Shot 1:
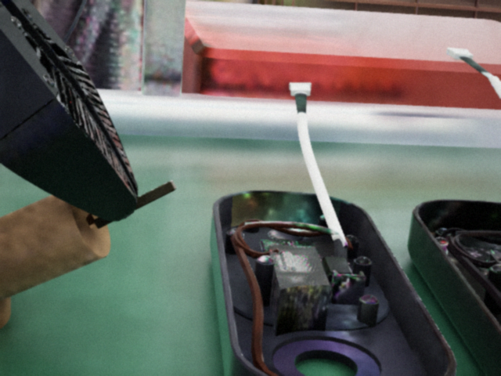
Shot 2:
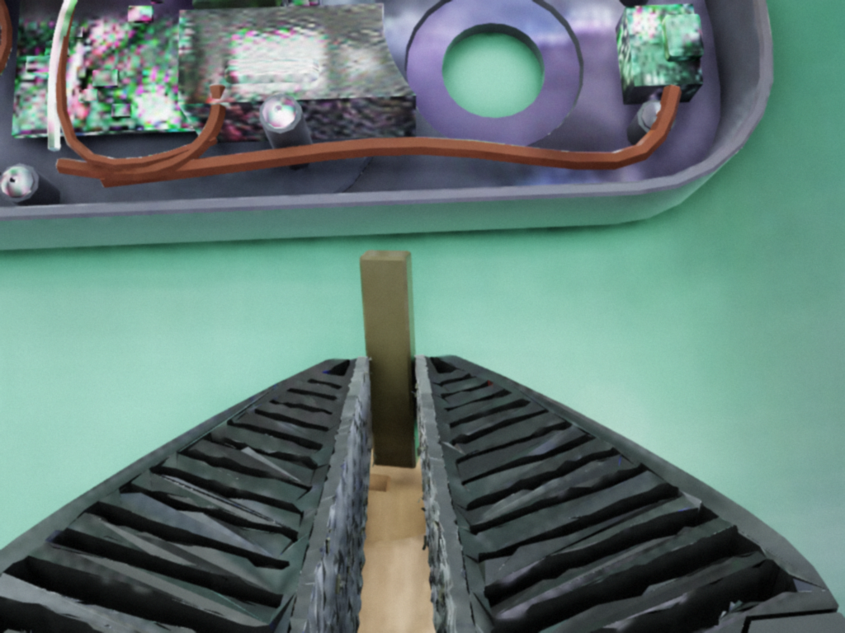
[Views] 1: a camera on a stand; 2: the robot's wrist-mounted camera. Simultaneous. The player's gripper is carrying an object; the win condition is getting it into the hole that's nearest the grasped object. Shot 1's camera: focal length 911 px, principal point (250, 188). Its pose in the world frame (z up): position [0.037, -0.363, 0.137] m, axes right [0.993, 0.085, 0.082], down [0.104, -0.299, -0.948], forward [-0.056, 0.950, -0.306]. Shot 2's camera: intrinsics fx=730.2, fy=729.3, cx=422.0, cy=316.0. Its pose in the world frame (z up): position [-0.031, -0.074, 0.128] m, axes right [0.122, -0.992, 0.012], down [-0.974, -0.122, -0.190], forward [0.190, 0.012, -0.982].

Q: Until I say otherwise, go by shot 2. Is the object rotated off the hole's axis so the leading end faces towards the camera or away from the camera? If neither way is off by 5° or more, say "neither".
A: neither

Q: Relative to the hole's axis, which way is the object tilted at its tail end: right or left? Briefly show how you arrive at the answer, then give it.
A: Leading end at (397, 462)
30 mm back along its center line: (385, 253)
If it were straight, that would be at (421, 252)
The difference has a component of 35.6 px left
At about 8.0 px/mm, that's 35.6 / 8.0 = 4.4 mm
Its tail end leans asin(4.4 / 30) = 8° that way, so its leading end points right
Answer: left

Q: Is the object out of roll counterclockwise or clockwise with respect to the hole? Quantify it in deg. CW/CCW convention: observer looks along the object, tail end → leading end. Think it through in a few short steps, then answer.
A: Across its leading end, its midline runs from (376, 460) to (418, 463)
Matched to the hole, that would run from (375, 462) to (418, 461)
So it's rolled about 11° clockwise
Answer: 11° clockwise

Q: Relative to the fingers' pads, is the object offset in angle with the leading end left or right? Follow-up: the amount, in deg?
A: 1° right

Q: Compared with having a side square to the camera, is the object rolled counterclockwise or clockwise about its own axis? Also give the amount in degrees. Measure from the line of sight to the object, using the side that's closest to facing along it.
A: 16° clockwise

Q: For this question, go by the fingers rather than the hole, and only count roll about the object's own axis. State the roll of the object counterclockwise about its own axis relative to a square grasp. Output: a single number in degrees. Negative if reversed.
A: -14

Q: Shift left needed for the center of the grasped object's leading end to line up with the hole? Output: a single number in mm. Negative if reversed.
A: 4.0

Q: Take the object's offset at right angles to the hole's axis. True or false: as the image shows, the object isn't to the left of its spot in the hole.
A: True

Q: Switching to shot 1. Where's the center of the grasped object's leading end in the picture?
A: (96, 223)

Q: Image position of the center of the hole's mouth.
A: (90, 220)

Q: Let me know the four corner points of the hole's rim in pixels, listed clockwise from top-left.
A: (90, 212), (96, 222), (91, 229), (85, 219)

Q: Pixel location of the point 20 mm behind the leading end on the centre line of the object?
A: (148, 197)

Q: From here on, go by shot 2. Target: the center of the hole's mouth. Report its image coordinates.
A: (366, 481)

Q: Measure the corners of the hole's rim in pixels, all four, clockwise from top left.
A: (343, 470), (391, 475), (389, 492), (339, 487)

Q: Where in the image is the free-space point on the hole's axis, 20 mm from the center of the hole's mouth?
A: (379, 347)

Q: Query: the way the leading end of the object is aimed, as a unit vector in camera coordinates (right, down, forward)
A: [0.04, 0.94, 0.35]

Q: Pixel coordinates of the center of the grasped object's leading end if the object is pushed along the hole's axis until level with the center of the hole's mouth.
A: (394, 481)

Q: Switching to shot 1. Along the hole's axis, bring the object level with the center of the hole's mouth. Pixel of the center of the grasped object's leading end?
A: (89, 226)

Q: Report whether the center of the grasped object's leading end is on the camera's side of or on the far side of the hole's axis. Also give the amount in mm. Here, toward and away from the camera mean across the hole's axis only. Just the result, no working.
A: 3.7 mm to the camera's side

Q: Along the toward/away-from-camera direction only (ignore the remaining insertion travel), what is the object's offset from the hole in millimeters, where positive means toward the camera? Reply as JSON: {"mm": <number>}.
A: {"mm": 3.7}

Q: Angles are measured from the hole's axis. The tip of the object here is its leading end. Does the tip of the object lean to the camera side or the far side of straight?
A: It leans to the camera side, by 8°.

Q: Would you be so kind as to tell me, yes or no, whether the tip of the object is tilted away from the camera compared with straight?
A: No
